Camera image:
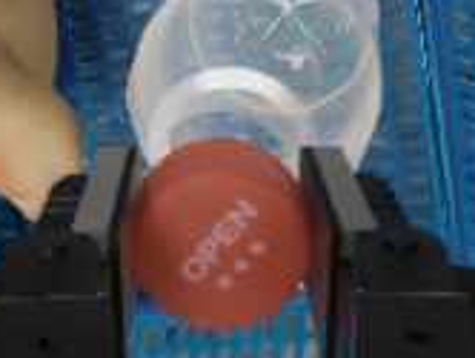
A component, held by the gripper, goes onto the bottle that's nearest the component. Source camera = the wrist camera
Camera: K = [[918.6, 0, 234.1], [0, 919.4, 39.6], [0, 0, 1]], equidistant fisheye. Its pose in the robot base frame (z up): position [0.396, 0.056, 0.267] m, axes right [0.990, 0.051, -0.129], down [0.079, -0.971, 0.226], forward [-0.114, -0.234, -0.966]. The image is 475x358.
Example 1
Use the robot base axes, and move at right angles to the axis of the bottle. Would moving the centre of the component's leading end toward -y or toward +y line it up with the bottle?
+y
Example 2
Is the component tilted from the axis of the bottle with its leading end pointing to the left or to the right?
left
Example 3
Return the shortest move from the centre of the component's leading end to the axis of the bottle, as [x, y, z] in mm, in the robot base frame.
[-0.7, 5.5, 0.0]
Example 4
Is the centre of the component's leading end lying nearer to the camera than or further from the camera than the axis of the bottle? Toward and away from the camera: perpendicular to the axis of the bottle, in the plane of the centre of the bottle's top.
further
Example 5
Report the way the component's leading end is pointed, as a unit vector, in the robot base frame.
[-0.16, -0.03, -0.99]
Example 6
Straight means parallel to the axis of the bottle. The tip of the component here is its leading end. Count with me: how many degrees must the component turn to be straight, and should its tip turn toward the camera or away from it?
5 degrees, toward the camera.
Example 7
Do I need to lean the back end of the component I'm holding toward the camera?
No.
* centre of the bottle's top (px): x=232, y=151
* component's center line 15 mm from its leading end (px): x=222, y=254
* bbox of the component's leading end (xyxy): [135, 137, 305, 292]
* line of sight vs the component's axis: 23°
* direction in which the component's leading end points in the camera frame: [-0.03, -0.20, 0.98]
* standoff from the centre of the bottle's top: 0.018 m
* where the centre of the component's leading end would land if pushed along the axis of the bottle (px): x=234, y=178
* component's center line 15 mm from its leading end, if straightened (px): x=206, y=256
